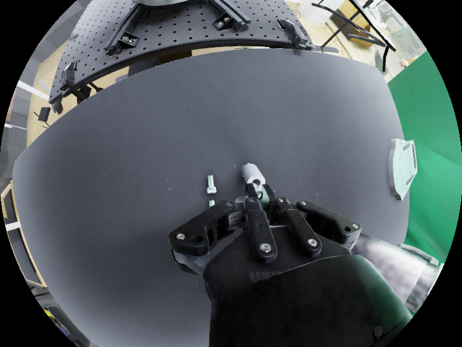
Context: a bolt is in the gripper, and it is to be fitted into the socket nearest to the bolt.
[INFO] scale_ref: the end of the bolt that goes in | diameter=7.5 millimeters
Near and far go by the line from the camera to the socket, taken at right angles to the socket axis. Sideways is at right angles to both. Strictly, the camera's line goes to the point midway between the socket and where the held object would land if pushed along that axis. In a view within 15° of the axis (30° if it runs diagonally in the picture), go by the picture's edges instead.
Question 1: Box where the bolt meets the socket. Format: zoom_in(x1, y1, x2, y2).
zoom_in(200, 130, 300, 230)
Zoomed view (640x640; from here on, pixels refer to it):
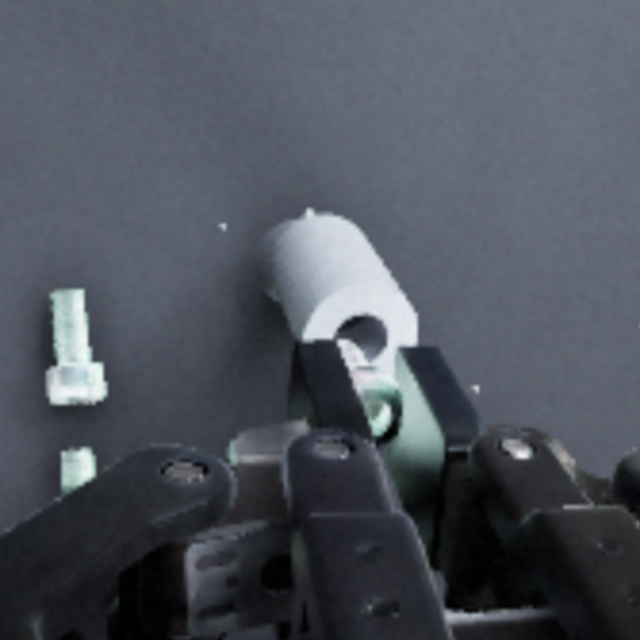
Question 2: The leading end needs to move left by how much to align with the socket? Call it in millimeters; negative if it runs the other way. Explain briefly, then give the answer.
Leading end at [340, 358], socket at [361, 339]
Gap along the axis ≈ 3.3 mm
Pushed straight in, it lands at [336, 350]
Its miss has a component of 26.8 px left
Scale that way ≈ 5.47 px/mm
Offset = 26.8 / 5.47 = 4.9 mm
=> -4.9
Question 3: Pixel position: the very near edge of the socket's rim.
[349, 317]
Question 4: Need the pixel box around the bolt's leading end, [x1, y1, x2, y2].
[320, 339, 360, 378]
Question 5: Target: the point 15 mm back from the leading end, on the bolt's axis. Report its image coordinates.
[359, 394]
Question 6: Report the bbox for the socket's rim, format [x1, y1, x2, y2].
[332, 313, 388, 365]
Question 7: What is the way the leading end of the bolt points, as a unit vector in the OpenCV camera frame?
[-0.08, -0.32, 0.94]
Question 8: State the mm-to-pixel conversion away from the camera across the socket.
4.7
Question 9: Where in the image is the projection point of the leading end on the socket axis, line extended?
[365, 348]
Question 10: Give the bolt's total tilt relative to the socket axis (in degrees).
5°
